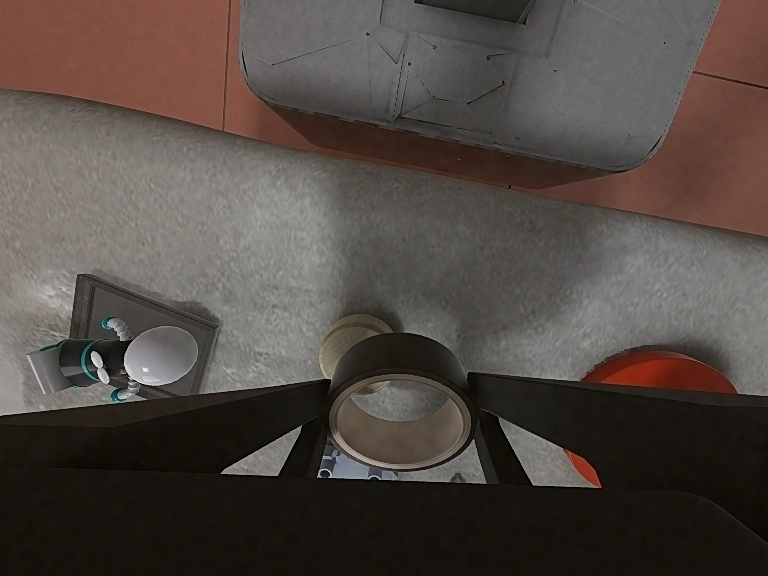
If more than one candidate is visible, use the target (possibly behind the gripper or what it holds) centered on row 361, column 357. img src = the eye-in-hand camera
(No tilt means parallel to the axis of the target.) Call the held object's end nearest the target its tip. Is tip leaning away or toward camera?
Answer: toward
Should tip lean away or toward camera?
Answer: away
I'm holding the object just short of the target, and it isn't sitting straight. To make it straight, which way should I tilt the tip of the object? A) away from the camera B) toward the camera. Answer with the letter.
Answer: A
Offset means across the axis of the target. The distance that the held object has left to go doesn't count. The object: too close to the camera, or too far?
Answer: Too far
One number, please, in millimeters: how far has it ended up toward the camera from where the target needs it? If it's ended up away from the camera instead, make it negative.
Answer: -2.7 mm
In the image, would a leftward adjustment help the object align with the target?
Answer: Yes
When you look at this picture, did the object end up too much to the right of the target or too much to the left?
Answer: right
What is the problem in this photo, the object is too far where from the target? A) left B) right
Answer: B
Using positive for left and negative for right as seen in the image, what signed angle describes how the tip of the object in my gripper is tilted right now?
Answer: 2°
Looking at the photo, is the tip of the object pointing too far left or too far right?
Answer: It's pointing too far left.
